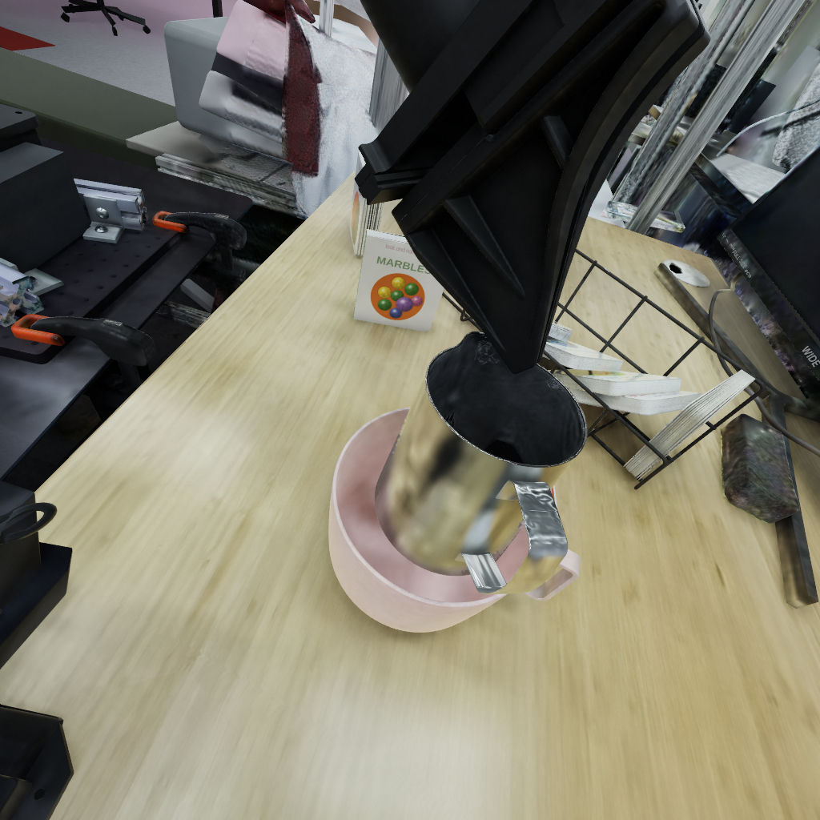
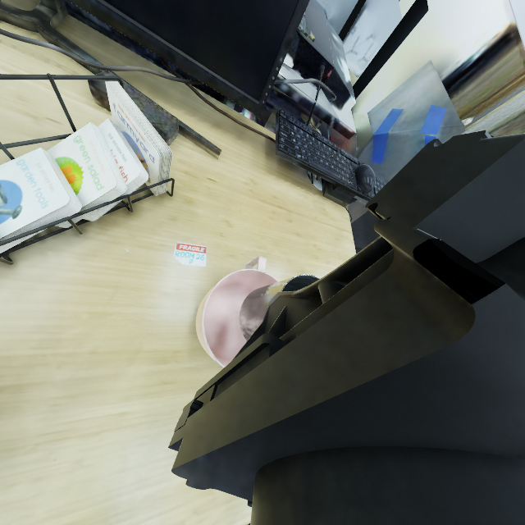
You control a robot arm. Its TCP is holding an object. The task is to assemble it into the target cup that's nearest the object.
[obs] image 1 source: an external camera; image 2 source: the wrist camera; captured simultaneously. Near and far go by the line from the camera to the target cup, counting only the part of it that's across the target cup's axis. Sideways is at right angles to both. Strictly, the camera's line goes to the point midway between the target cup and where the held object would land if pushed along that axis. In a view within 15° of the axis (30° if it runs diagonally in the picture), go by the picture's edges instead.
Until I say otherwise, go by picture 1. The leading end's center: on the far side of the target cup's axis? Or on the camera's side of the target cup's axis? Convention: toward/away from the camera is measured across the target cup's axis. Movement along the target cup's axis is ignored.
camera's side
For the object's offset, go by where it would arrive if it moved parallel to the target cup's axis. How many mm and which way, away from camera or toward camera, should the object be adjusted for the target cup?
14 mm away from the camera.
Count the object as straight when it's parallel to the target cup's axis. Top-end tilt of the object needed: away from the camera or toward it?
The top end needs tilting 3° toward the camera.
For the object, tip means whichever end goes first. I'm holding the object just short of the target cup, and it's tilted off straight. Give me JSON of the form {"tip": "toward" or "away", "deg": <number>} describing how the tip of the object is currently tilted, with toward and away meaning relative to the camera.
{"tip": "toward", "deg": 3}
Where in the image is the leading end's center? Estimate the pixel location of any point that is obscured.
[442, 507]
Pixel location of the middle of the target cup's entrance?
[443, 489]
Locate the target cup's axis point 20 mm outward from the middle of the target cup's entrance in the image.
[453, 470]
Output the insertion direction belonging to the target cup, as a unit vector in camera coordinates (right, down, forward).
[-0.23, 0.64, 0.73]
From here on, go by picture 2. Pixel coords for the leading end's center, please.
[267, 317]
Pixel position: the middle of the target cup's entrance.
[255, 317]
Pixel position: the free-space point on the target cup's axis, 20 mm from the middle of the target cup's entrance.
[262, 317]
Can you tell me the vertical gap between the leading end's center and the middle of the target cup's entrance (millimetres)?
5 mm
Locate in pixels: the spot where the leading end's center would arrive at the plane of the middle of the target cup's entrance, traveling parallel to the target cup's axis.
[265, 317]
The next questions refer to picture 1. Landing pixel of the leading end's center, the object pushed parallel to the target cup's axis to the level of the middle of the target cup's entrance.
[440, 512]
